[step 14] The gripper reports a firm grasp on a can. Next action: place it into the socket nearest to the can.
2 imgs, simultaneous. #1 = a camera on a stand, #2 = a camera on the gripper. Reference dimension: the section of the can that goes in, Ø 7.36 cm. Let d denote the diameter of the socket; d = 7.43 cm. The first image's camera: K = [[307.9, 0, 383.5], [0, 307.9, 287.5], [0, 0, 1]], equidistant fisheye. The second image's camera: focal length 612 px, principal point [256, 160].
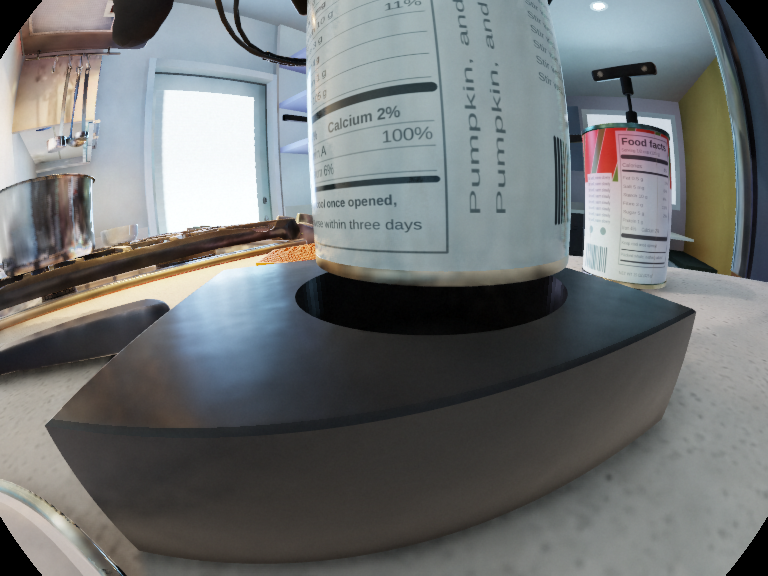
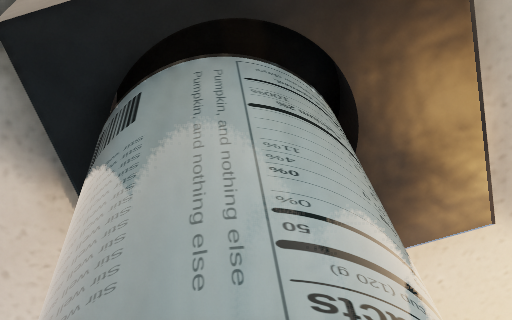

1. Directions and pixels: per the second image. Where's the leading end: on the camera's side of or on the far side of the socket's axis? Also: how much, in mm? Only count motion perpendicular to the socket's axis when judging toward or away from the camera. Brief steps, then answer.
The second image: leading end at [223, 175], socket at [235, 142]
The first image: leading end at [442, 251], socket at [431, 280]
Let g be the gap along the axis, d the offset away from the second image's camera, and s the offset to the right in the second image
s ≈ -4.8 mm
In the second image it looks 9.0 mm out along the axis: 0.45 g + 0.89 d + 0.03 s = 9.0
In the first image it looks 8.4 mm out along the axis: 0.97 g + 0.24 d - 0.05 s = 8.4
Solving: g = 6.7 mm, d = 6.9 mm
=> far side, 6.9 mm
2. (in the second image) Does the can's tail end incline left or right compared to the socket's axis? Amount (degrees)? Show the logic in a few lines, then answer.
Leading end at [223, 175]
50 mm back along its center line: [232, 282]
If it were straight, that would be at [234, 286]
The difference has a component of 1.6 px left
At about 4.54 px/mm, that's 1.6 / 4.54 = 0.4 mm
Its tail end leans asin(0.4 / 50) = 0° that way
=> 0°
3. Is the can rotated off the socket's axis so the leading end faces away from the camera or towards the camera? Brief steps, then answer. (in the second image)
Leading end at [223, 175]
50 mm back along its center line: [232, 282]
If it were straight, that would be at [234, 286]
The difference has a component of 4.9 px towards the camera
At about 3.55 px/mm, that's 4.9 / 3.55 = 1.4 mm
Its tail end leans asin(1.4 / 50) = 2° that way, so its leading end points away from the camera
=> away
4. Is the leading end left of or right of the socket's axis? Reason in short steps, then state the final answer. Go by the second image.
Leading end at [223, 175], socket at [235, 142]
Gap along the axis ≈ 6.7 mm
Pushed straight in, it lands at [221, 164]
Its miss has a component of 16.2 px left
Scale that way ≈ 3.34 px/mm
Offset = 16.2 / 3.34 = 4.9 mm
=> left
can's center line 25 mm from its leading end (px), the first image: [440, 167]
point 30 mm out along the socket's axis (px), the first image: [427, 170]
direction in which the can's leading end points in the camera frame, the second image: [-0.09, -0.45, 0.89]
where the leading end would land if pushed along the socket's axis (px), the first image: [442, 273]
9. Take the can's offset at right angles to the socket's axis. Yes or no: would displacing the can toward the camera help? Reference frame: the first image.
Yes
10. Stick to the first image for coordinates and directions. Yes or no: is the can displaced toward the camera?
No
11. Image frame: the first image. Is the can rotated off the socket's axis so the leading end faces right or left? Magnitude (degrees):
left, 1°
